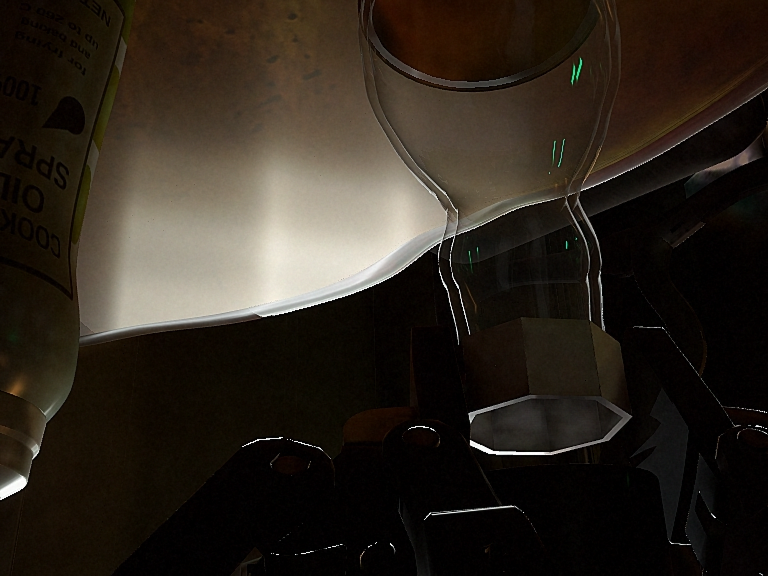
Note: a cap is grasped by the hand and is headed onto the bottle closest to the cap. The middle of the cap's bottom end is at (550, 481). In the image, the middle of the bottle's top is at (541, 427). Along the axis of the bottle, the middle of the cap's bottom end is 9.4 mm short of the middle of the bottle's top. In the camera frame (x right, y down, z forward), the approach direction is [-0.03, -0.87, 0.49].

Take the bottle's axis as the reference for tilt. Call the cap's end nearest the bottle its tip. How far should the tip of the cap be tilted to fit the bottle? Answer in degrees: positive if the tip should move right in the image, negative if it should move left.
-2°
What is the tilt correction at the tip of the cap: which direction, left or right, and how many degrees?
Left, 2°
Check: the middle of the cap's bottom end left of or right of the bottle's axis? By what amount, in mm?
0.2 mm right
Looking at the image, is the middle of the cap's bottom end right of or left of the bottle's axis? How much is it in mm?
0.2 mm right
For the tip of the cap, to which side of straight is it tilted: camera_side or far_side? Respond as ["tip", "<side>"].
["tip", "camera_side"]
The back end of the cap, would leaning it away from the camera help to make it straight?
No
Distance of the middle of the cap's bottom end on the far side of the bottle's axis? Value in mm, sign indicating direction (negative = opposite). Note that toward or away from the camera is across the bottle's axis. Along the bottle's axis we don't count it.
+0.7
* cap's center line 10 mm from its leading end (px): (555, 543)
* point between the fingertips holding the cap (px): (529, 377)
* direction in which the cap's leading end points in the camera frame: [-0.02, -0.93, 0.37]
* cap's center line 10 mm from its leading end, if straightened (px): (557, 542)
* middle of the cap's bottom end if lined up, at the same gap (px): (548, 480)
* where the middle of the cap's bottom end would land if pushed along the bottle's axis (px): (543, 428)
